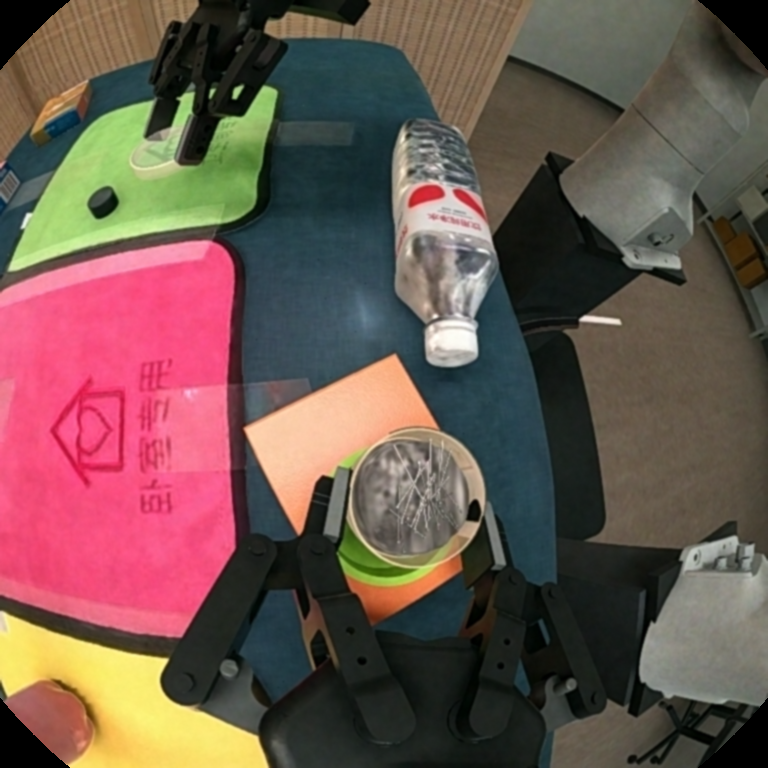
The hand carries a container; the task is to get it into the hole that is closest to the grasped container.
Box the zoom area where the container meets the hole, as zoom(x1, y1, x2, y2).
zoom(220, 420, 510, 710)
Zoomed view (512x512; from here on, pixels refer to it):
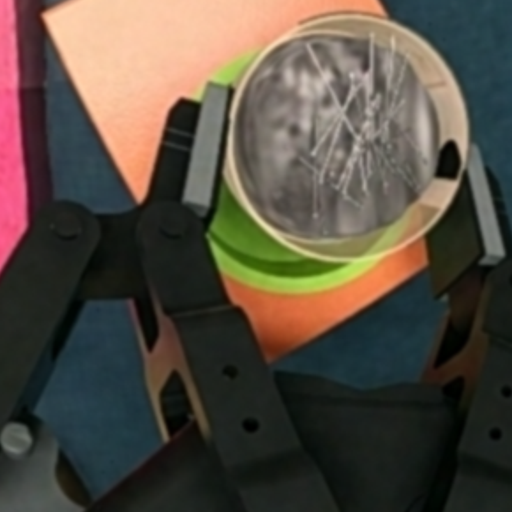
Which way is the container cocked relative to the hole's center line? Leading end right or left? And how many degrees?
Left, 2 deg
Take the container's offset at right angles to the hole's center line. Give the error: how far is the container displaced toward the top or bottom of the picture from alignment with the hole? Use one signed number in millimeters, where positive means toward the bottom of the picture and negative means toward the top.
-9 mm
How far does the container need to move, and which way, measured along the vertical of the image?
9 mm toward the bottom
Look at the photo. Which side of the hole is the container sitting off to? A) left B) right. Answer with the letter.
B
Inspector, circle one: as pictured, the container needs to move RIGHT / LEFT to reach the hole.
Left
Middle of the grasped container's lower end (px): (326, 137)
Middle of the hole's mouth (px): (301, 170)
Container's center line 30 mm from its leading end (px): (363, 138)
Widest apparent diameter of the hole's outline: 222 px
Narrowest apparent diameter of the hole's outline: 216 px
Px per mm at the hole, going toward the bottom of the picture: 3.6
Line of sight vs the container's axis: 16 deg
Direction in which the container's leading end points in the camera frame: [-0.21, 0.30, 0.93]
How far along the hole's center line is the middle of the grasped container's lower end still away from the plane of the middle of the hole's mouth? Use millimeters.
Unclear from nearly end-on: roughly 0 to 14 mm. A side view would help.
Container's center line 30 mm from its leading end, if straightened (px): (359, 141)
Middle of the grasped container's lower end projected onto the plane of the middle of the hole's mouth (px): (322, 136)
